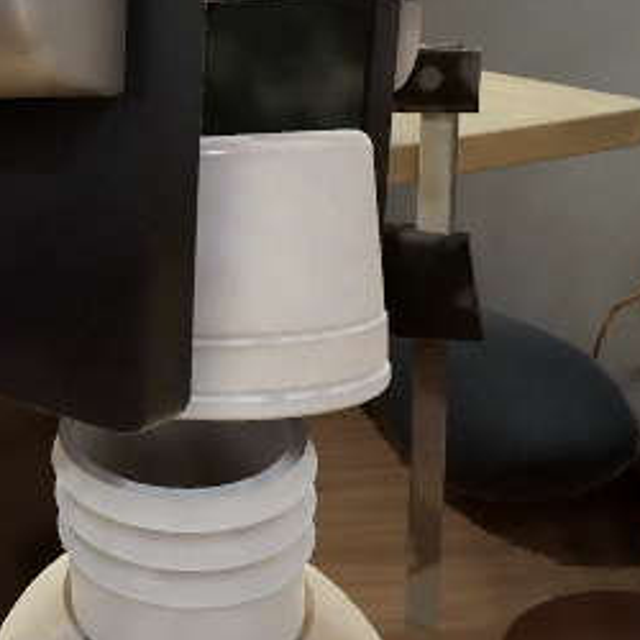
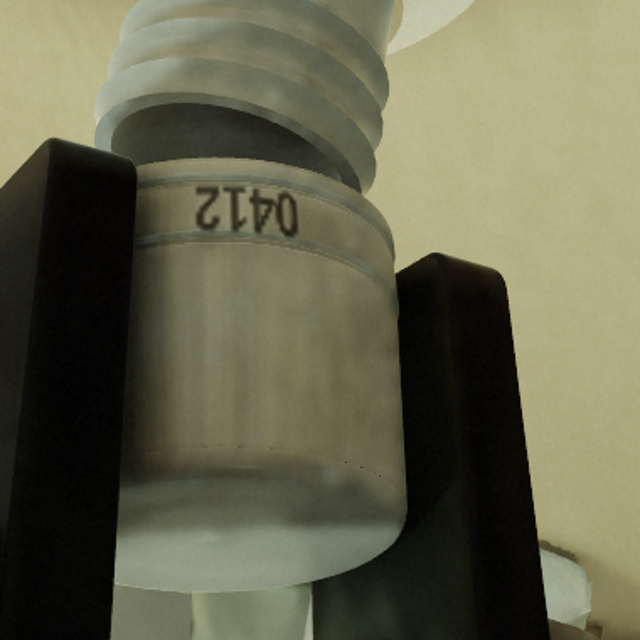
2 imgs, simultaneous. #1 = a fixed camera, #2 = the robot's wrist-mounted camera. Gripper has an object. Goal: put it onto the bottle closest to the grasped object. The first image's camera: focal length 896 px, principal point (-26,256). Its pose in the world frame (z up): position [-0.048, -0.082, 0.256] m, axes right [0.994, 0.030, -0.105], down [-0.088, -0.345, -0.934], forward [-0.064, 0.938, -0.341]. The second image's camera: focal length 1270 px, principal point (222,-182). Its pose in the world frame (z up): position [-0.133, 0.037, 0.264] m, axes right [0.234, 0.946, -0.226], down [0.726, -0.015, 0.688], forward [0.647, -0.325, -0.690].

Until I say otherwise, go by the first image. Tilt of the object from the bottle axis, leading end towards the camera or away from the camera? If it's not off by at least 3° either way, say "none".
Towards
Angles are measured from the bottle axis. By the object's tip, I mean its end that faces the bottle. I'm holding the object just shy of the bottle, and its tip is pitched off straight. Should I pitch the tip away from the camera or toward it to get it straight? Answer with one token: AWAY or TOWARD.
AWAY
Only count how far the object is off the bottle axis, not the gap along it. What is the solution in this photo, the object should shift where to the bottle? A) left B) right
A
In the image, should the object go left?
Yes
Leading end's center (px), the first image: (211,374)
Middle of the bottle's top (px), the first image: (179,426)
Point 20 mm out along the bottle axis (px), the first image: (173,244)
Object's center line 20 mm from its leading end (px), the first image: (206,173)
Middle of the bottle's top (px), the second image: (225,172)
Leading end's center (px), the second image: (212,251)
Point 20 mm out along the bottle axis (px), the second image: (169,391)
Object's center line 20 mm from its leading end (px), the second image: (214,491)
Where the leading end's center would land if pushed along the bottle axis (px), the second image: (227,191)
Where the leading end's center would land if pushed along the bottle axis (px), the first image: (212,427)
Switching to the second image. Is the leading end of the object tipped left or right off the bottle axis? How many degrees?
Left, 14°
